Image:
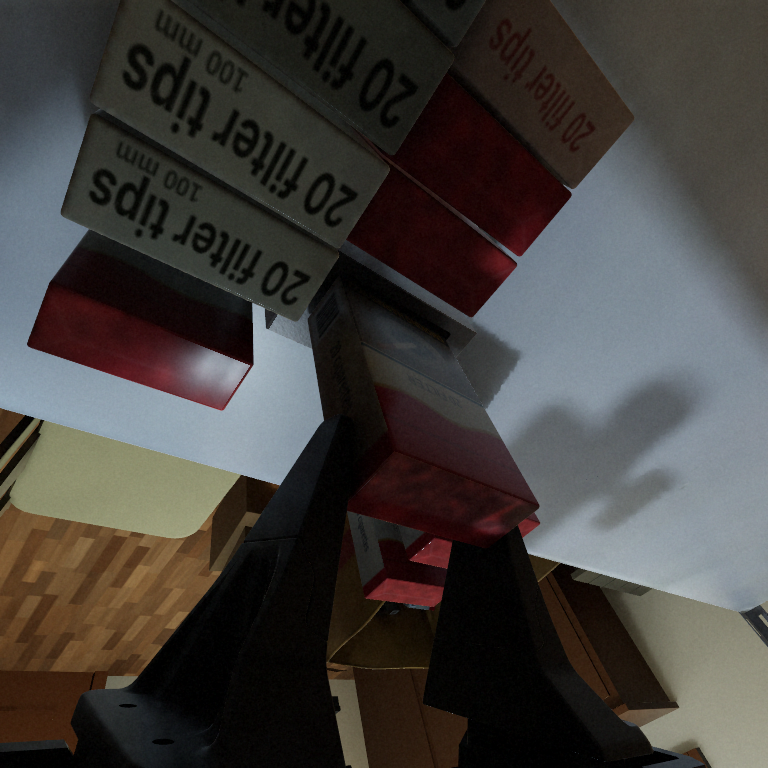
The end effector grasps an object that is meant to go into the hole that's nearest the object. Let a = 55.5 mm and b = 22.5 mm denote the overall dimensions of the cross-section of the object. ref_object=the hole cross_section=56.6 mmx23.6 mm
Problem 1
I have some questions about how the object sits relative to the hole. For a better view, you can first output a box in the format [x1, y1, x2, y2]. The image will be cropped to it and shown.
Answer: [170, 170, 570, 570]
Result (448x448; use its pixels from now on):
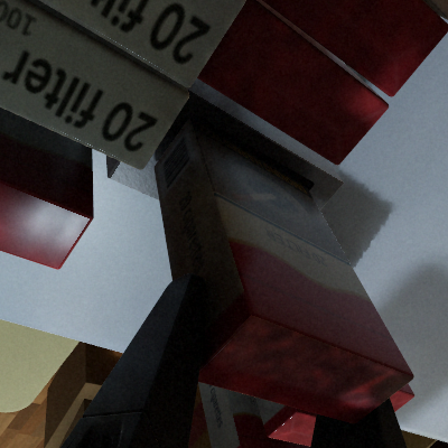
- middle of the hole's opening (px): (241, 176)
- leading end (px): (234, 178)
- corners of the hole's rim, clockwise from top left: (195, 114), (315, 183), (278, 226), (159, 169)
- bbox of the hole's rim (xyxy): [159, 114, 315, 226]
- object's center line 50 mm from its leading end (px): (270, 270)
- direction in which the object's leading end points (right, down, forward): [-0.21, -0.63, 0.75]
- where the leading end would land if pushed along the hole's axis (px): (232, 174)
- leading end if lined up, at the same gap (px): (243, 180)

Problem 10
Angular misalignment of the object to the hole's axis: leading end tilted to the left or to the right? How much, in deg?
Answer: right, 1 deg

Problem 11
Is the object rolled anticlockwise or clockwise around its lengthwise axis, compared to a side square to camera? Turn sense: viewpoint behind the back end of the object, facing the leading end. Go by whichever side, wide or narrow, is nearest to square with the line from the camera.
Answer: anticlockwise

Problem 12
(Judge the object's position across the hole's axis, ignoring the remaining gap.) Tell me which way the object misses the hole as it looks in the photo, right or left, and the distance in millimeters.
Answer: Left, 2.5 millimeters

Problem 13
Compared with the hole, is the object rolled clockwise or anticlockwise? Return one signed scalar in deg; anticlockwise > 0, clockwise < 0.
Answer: -2

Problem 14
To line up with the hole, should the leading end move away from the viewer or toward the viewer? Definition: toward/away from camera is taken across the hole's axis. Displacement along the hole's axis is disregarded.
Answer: away
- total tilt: 1 deg
